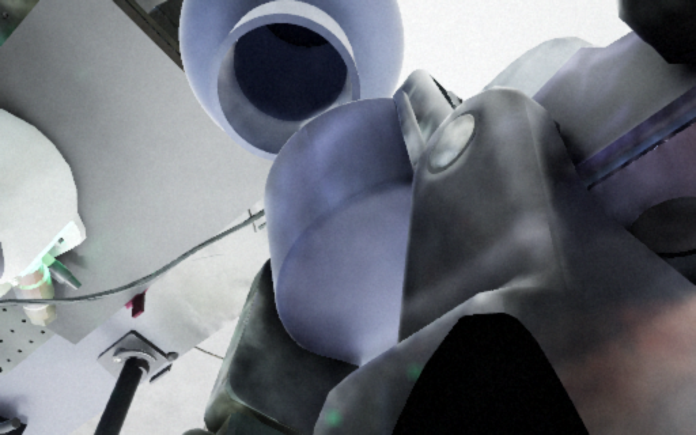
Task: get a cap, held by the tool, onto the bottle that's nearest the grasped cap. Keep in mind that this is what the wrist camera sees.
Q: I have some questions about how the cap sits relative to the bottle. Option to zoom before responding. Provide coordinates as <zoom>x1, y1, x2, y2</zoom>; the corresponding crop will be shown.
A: <zoom>180, 0, 590, 410</zoom>
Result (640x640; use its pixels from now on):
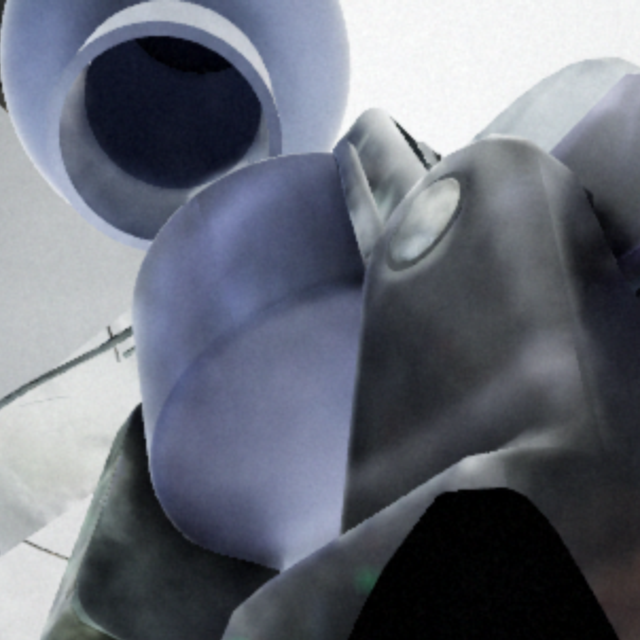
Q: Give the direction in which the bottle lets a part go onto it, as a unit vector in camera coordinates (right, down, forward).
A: [-0.05, -0.53, 0.85]
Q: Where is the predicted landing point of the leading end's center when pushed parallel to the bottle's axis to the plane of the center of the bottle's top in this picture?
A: (278, 215)
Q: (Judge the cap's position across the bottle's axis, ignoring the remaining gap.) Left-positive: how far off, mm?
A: -18.0 mm
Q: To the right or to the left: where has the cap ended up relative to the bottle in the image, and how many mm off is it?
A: To the right, 18.0 mm
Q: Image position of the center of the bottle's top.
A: (165, 146)
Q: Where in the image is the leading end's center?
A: (294, 301)
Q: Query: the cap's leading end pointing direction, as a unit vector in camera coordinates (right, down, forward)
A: [-0.21, -0.60, 0.77]
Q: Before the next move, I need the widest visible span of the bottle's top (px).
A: 243 px
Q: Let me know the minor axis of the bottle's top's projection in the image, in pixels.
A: 226 px
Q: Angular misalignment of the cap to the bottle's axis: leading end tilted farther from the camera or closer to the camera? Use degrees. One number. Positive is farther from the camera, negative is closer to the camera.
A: -6
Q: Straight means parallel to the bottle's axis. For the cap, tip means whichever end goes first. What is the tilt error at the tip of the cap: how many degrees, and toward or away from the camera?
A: 6° toward the camera
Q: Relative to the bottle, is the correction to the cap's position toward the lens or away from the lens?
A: Toward the lens
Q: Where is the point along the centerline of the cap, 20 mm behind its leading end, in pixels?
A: (337, 403)
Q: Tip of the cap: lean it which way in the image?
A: Right
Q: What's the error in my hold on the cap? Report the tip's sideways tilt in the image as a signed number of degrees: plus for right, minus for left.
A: -9°
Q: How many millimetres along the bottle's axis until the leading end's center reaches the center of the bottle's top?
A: 29.2 mm
